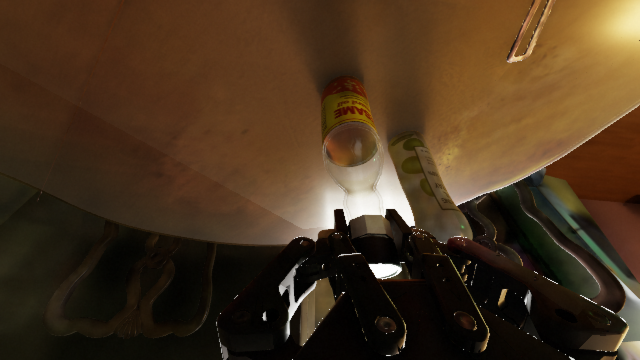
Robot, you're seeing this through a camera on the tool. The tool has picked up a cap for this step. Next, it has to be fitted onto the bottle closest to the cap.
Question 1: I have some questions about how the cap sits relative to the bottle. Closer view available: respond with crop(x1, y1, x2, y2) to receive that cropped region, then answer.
crop(320, 200, 420, 300)
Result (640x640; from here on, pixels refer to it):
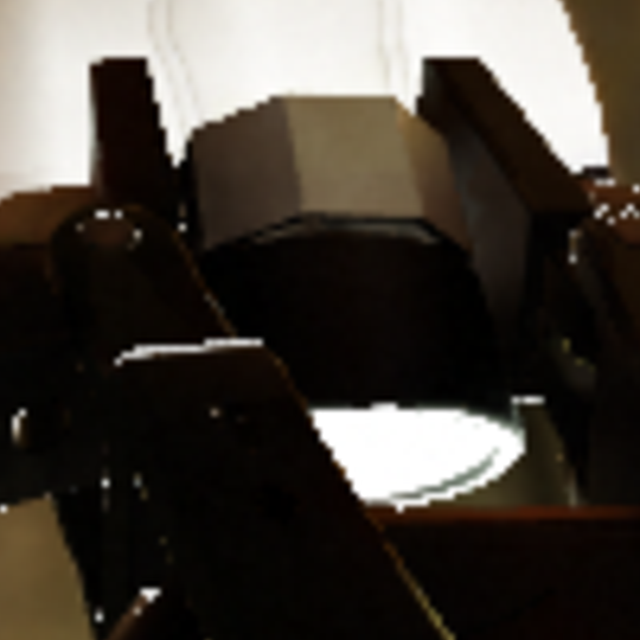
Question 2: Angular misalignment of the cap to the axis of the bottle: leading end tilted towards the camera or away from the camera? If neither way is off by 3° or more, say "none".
none
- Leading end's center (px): (311, 300)
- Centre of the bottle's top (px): (326, 277)
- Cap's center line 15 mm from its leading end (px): (336, 445)
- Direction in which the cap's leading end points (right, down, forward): [-0.02, -0.76, 0.65]
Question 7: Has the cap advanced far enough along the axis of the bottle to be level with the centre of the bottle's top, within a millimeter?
Yes
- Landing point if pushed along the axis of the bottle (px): (310, 294)
